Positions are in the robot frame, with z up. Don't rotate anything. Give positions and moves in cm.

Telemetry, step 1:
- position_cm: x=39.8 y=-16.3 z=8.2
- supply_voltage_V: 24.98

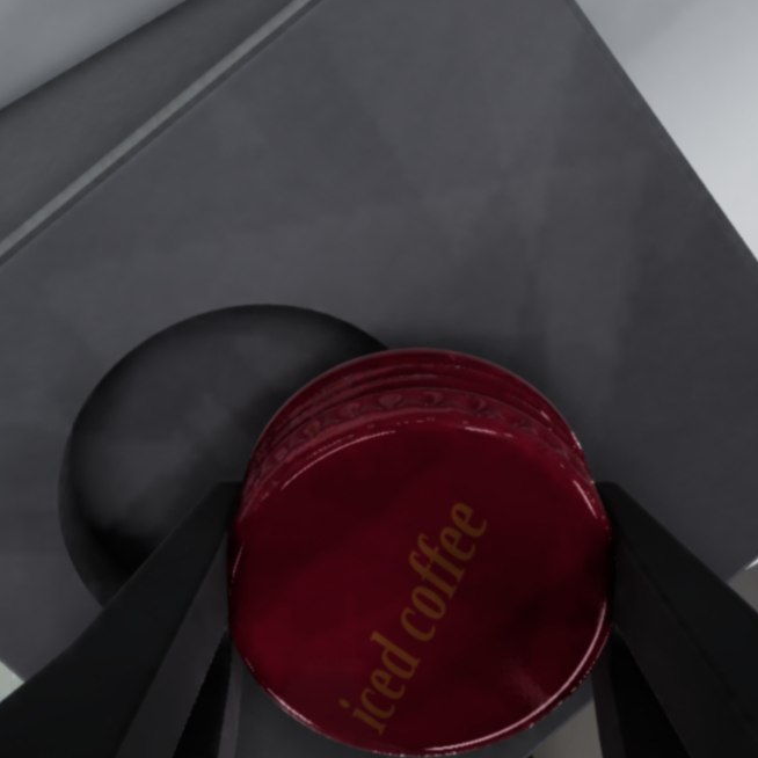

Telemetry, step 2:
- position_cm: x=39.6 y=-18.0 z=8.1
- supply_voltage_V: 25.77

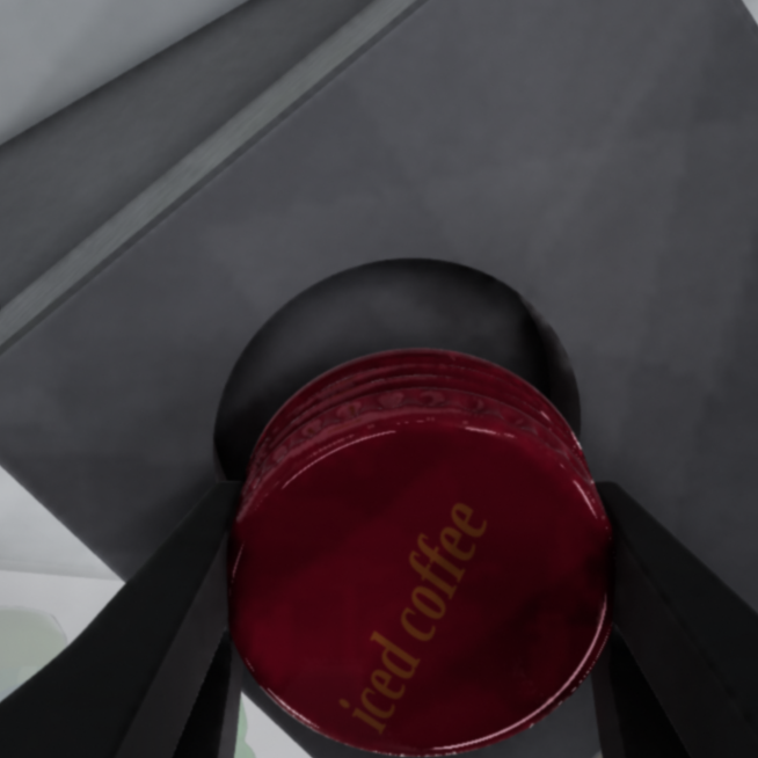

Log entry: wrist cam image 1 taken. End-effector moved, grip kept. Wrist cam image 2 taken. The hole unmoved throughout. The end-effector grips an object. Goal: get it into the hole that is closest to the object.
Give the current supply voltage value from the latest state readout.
25.77 V
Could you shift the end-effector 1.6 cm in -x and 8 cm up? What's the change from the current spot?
x=-1.6 y=0.0 z=8.0
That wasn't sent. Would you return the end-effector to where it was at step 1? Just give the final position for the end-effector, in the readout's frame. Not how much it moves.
x=39.8 y=-16.3 z=8.2
